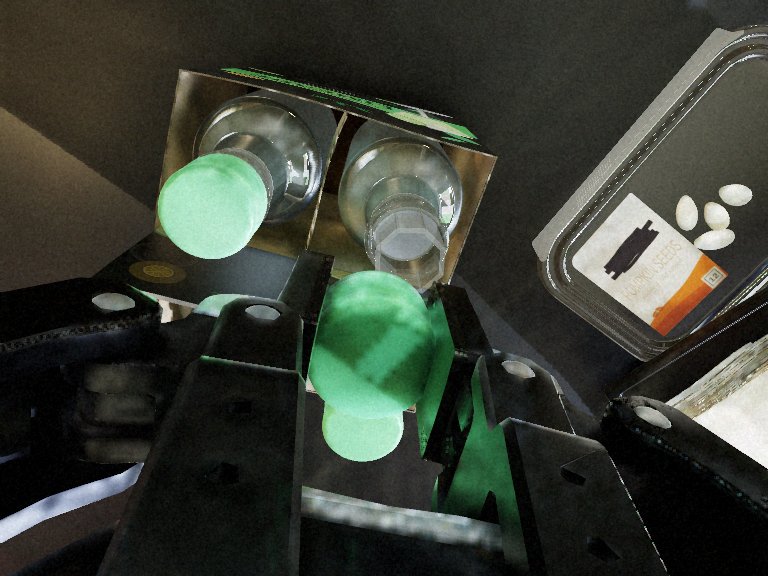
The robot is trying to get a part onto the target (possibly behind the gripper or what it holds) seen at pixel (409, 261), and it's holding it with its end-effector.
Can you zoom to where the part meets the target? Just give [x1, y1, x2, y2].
[260, 200, 530, 470]
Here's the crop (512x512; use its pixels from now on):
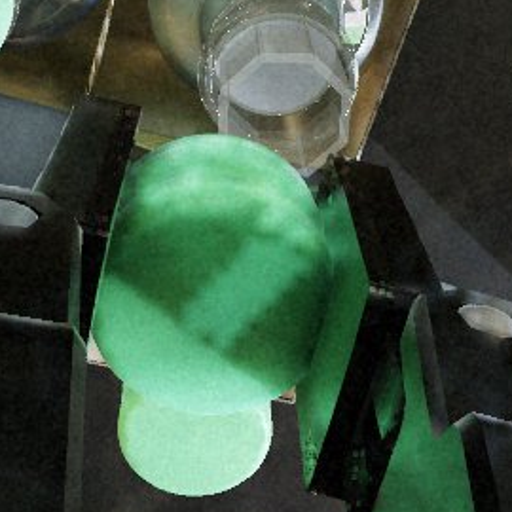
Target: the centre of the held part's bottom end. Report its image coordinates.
(211, 236)
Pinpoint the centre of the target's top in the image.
(284, 116)
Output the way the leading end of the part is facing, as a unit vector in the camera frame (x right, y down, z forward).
[-0.02, -0.33, 0.94]
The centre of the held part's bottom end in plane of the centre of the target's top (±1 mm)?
no
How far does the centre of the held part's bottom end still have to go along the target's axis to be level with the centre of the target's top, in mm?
34 mm
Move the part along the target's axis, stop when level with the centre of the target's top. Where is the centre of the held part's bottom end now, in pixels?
(213, 129)
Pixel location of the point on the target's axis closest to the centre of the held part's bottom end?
(300, 221)
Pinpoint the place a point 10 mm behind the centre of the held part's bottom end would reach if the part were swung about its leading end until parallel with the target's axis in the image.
(210, 279)
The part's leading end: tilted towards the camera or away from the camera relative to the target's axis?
away
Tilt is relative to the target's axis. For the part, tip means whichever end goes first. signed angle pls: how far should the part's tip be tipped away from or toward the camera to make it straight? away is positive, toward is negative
-4°
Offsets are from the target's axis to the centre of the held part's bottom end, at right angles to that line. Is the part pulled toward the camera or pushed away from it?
pushed
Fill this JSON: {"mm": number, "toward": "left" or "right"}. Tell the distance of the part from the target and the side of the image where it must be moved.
{"mm": 10, "toward": "right"}
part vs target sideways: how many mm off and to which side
10 mm, left
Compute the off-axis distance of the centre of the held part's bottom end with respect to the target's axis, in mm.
10
